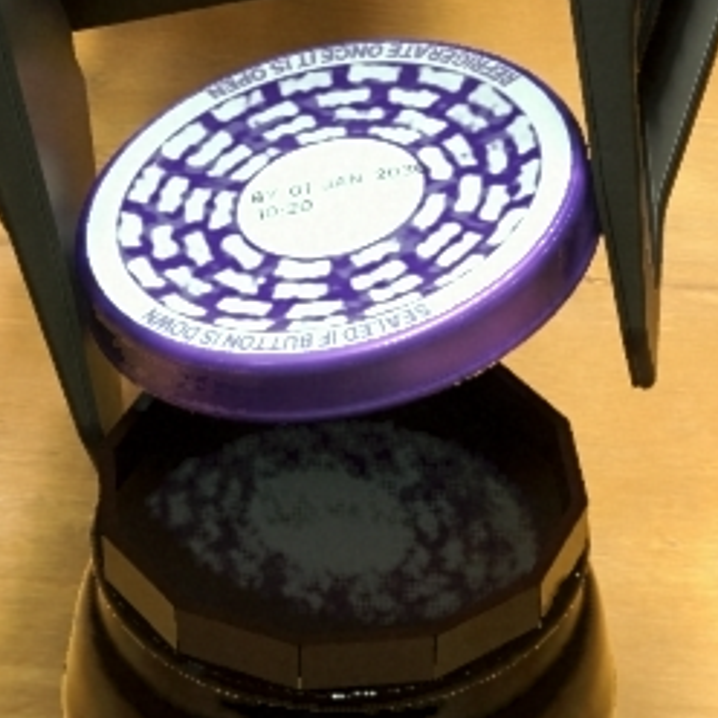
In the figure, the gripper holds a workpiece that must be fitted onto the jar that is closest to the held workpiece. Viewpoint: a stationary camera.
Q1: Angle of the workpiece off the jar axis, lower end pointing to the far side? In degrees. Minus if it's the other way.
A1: 1
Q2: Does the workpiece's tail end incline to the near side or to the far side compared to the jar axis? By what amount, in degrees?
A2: near side, 1°
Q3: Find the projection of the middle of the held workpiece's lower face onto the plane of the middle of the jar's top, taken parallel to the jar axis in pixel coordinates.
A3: [344, 319]
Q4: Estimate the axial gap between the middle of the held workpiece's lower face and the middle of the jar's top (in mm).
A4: 11.7 mm
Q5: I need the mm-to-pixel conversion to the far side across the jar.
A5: 5.4
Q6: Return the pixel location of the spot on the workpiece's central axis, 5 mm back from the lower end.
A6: [335, 216]
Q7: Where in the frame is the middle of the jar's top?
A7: [342, 474]
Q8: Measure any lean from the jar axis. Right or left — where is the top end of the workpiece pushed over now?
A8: It is pushed over to the left.
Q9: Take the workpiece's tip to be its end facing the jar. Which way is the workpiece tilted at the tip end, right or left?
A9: Right
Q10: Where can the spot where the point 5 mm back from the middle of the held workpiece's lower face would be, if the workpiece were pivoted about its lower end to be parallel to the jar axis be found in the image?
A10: [344, 215]
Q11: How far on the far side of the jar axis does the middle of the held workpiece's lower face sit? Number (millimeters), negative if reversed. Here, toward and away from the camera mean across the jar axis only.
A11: 30.4
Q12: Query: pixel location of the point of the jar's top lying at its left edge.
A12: [91, 473]
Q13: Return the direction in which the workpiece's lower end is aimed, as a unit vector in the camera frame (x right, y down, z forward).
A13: [0.14, 0.72, 0.68]
